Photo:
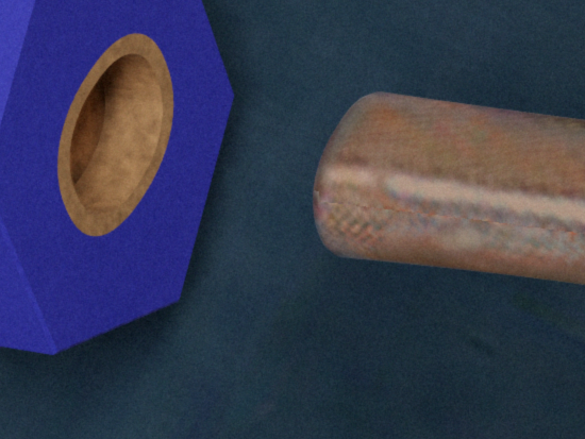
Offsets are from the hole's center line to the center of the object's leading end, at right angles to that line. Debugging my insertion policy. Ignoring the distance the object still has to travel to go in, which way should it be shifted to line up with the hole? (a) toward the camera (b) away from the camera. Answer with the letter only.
b
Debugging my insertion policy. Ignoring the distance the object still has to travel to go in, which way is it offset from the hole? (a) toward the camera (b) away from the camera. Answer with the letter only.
a
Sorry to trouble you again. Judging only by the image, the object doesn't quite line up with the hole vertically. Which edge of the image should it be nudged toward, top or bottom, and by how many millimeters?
Top, 1.7 mm
